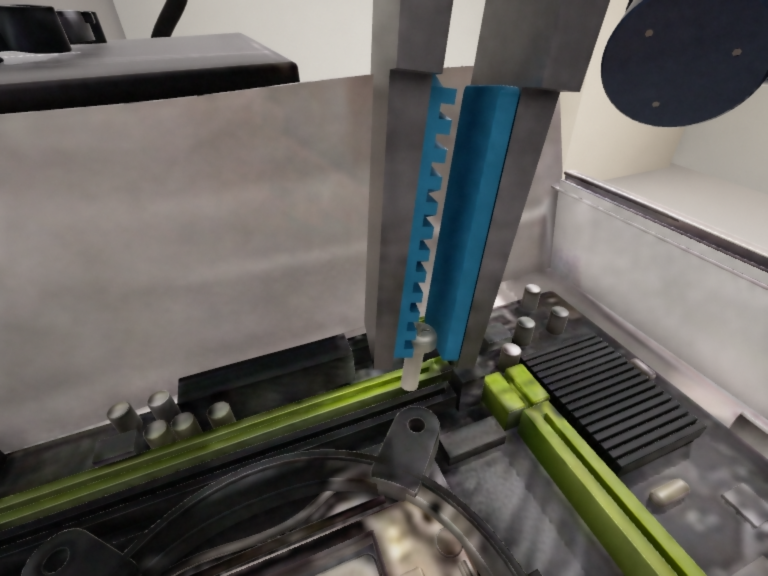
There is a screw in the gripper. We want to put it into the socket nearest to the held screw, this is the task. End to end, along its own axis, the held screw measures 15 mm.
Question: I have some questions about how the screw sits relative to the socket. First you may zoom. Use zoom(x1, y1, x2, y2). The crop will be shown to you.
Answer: zoom(350, 290, 520, 460)
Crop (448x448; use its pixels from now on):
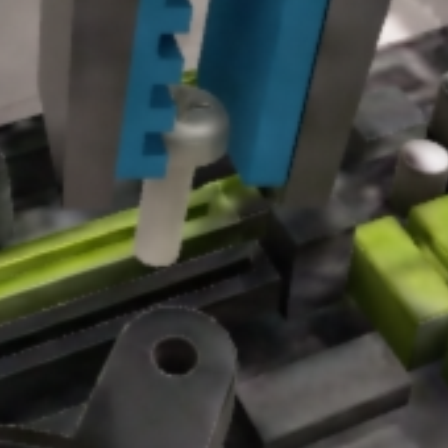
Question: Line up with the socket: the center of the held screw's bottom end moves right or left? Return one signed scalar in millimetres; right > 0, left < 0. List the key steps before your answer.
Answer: Bottom at [155, 254], socket at [175, 355]
Gap along the axis ≈ 17.2 mm
Pushed straight in, it lands at [153, 372]
Its miss has a component of 21.5 px left
Scale that way ≈ 10.47 px/mm
Offset = 21.5 / 10.47 = 2.1 mm
=> 2.1
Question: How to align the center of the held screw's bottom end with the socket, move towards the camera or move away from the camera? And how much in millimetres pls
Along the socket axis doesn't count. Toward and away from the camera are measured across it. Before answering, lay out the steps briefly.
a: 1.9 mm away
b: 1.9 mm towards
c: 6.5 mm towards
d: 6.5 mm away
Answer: Bottom at [155, 254], socket at [175, 355]
Gap along the axis ≈ 17.2 mm
Pushed straight in, it lands at [153, 372]
Its miss has a component of 17.7 px towards the camera
Scale that way ≈ 9.21 px/mm
Offset = 17.7 / 9.21 = 1.9 mm
=> a
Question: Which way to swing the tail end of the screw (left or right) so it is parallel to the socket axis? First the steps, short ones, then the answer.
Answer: Bottom at [155, 254]
10 mm back along its center line: [171, 158]
If it were straight, that would be at [156, 172]
The difference has a component of 15.1 px right
At about 12.52 px/mm, that's 15.1 / 12.52 = 1.2 mm
Its tail end leans asin(1.2 / 10) = 7° that way, so its bottom points left
=> left
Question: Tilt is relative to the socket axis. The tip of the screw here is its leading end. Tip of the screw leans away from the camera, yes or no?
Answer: No
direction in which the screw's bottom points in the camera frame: [-0.11, 0.89, 0.45]
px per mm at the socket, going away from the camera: 9.1
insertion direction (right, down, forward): [0.03, 0.80, 0.60]
